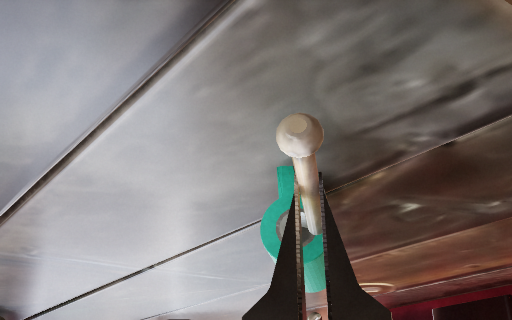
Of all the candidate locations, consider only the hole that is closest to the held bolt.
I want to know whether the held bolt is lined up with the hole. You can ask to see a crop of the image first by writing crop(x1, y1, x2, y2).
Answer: crop(260, 170, 390, 300)
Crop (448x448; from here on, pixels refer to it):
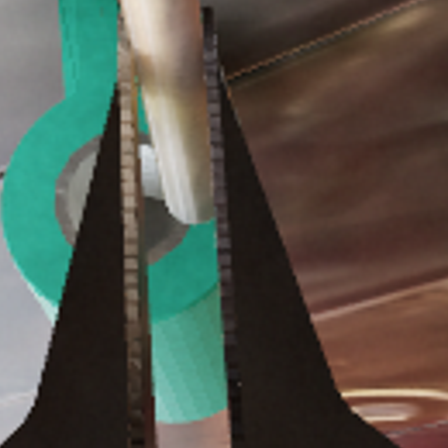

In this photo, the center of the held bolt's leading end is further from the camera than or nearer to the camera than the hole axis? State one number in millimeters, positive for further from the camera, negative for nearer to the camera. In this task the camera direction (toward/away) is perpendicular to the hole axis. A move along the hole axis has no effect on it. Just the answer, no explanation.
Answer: -3.2

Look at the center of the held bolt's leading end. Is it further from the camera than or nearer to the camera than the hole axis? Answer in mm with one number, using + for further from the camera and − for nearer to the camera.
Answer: -3.2

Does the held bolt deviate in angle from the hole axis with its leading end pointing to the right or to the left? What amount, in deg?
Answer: left, 2°

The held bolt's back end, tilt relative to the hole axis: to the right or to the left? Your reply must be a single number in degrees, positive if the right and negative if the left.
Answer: +2

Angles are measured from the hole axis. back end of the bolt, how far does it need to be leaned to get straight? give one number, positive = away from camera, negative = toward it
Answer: -3°

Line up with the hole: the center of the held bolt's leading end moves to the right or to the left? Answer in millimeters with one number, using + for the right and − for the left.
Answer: -5.5

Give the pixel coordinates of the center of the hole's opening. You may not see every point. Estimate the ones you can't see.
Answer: (124, 198)

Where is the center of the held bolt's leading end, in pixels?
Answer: (195, 197)

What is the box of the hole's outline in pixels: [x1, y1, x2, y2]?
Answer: [67, 142, 182, 256]

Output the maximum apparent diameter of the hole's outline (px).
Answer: 118 px

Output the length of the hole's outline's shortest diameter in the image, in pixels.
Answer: 112 px

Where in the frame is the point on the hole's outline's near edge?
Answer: (143, 252)

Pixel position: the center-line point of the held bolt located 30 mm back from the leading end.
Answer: (165, 35)

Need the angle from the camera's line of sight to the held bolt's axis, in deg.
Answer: 21°

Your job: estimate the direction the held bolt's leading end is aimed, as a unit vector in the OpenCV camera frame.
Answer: [0.16, 0.47, 0.87]

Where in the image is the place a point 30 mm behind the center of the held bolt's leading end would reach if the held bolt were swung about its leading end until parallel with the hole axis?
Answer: (154, 60)

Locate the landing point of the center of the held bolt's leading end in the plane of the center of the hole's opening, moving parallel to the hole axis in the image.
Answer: (199, 211)
